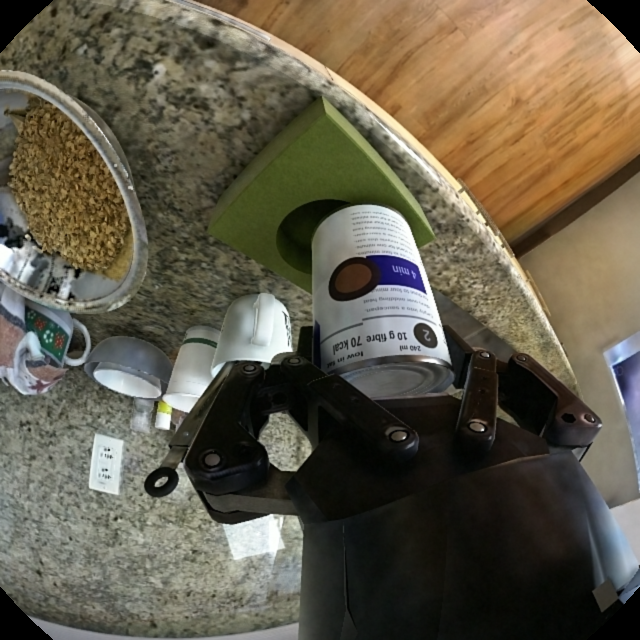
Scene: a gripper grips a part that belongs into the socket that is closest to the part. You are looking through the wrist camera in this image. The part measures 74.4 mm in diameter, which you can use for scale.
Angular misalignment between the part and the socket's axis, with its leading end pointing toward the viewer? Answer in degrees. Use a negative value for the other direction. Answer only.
-0.3
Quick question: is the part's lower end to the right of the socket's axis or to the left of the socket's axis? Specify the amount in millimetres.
right, 25 mm
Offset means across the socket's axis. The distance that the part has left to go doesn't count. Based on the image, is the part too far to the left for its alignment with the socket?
No
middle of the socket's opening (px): (327, 242)
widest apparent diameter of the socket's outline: 102 px
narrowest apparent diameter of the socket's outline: 76 px
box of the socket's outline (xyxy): [275, 199, 377, 276]
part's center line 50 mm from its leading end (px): (371, 297)
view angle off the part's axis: 42.3°
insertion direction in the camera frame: [-0.04, -0.84, 0.55]
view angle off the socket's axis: 41.5°
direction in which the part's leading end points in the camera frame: [-0.02, -0.84, 0.55]
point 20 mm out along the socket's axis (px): (329, 261)
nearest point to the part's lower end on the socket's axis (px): (327, 245)
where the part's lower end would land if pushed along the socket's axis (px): (361, 240)
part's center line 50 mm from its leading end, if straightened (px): (372, 297)
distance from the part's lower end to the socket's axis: 25 mm
